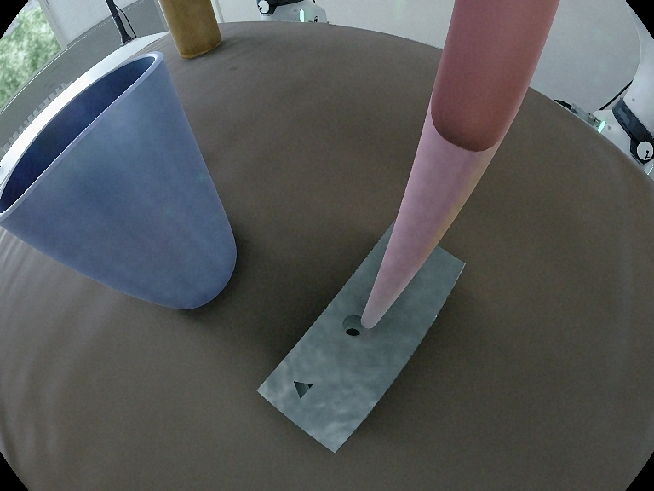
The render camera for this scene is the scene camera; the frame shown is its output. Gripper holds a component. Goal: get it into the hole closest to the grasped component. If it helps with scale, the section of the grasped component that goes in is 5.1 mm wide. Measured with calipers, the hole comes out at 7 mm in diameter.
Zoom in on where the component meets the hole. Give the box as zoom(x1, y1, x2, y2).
zoom(320, 280, 420, 380)
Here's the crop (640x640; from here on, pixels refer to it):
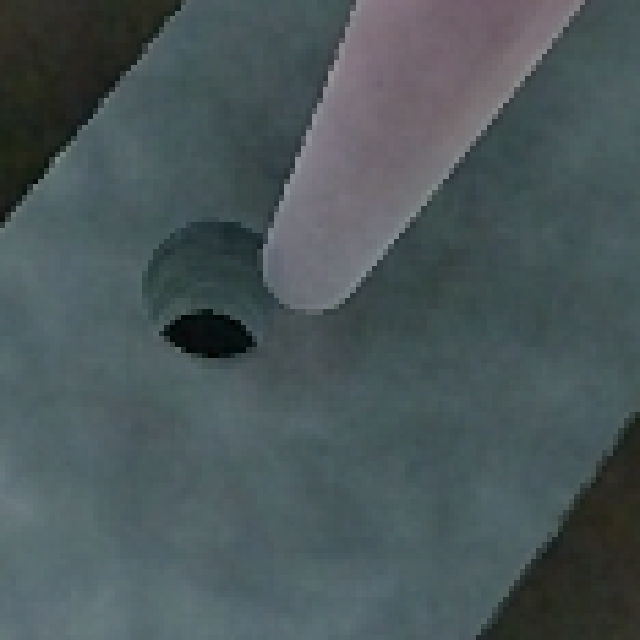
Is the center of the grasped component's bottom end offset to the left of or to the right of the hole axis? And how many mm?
4 mm right
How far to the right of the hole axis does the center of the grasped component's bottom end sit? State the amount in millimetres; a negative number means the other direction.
4
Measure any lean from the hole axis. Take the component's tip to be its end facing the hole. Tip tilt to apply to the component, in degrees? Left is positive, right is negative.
-2°
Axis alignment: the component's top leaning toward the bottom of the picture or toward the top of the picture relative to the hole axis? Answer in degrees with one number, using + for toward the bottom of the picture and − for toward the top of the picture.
1
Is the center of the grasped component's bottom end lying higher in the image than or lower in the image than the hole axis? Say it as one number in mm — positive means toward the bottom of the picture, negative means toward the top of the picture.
-1
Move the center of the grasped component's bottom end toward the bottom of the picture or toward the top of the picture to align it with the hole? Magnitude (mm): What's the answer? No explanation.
1 mm down
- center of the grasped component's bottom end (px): [306, 270]
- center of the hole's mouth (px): [214, 288]
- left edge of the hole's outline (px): [142, 290]
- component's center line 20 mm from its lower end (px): [362, 175]
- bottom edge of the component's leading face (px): [308, 315]
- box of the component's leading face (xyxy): [260, 225, 353, 315]
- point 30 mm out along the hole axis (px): [236, 116]
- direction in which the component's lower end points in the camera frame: [0.04, 0.45, 0.89]
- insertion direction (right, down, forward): [0.07, 0.47, 0.88]
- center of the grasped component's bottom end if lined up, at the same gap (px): [215, 283]
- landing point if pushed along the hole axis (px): [305, 274]
